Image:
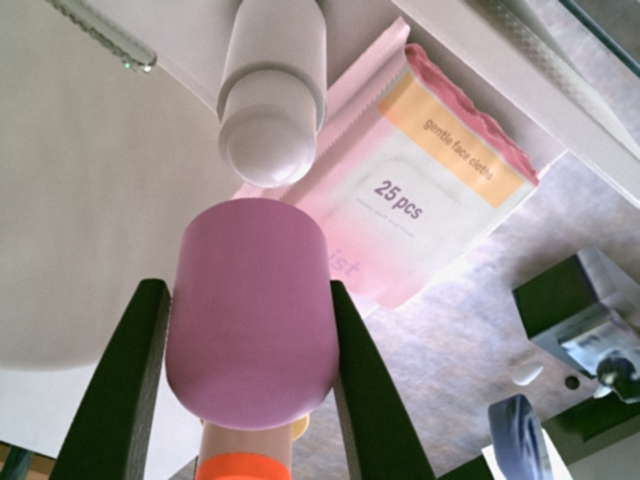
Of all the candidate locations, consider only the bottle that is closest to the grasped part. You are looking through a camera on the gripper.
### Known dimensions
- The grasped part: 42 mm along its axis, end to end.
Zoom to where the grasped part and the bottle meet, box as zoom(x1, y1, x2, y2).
zoom(150, 100, 430, 380)
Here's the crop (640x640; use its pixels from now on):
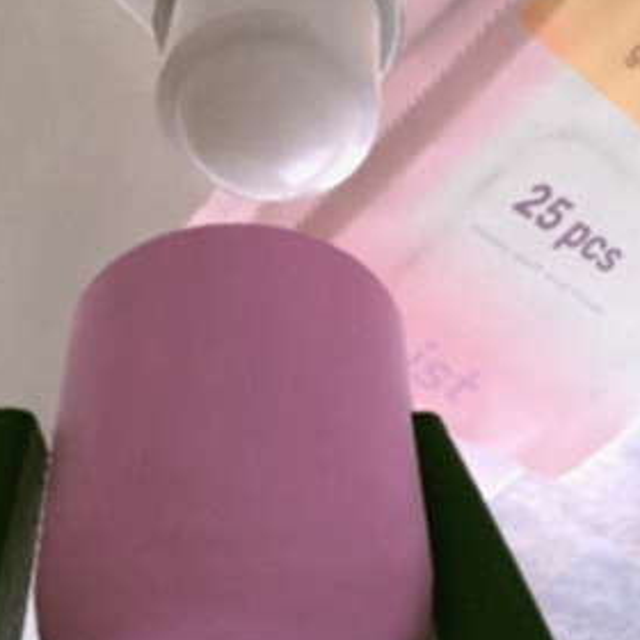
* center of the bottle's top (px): (262, 157)
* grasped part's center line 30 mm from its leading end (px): (236, 577)
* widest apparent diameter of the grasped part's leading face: 341 px
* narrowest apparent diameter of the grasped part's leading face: 246 px
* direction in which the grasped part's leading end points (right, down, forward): [-0.07, -0.67, 0.74]
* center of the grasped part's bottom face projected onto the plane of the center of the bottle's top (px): (260, 158)
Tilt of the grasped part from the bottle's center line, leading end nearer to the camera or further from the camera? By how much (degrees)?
nearer, 1 deg
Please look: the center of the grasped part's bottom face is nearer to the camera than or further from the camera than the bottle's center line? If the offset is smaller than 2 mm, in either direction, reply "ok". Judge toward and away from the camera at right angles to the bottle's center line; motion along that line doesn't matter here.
ok
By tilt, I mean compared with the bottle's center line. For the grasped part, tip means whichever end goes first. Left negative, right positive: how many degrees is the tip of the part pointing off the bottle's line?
-4°
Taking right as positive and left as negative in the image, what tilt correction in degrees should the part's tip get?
4°
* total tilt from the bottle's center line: 4 deg
